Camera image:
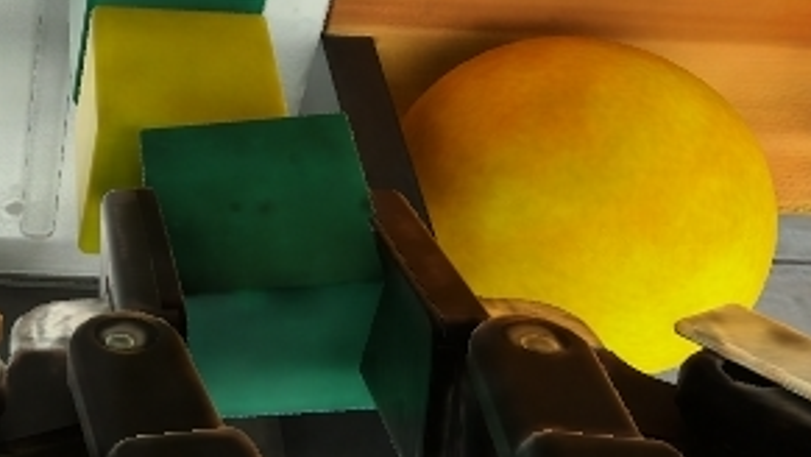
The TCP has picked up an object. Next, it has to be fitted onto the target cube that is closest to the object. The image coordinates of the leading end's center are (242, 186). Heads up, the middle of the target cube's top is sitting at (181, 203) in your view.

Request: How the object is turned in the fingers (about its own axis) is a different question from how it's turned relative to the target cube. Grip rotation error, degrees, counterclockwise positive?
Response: +7°
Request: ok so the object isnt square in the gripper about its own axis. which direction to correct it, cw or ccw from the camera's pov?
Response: cw
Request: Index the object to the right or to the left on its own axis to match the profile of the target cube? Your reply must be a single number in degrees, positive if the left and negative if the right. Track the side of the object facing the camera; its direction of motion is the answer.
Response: -11
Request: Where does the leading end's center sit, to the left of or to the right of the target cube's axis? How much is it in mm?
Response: right, 9.5 mm
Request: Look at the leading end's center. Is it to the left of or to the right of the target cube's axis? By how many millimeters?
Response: right, 9.5 mm
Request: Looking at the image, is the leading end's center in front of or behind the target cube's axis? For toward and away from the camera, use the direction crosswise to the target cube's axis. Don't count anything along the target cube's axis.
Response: in front
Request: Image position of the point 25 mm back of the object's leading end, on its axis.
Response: (268, 328)
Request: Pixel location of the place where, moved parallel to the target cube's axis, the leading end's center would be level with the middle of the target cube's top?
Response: (241, 178)
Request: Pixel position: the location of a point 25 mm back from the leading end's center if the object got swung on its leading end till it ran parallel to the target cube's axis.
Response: (267, 329)
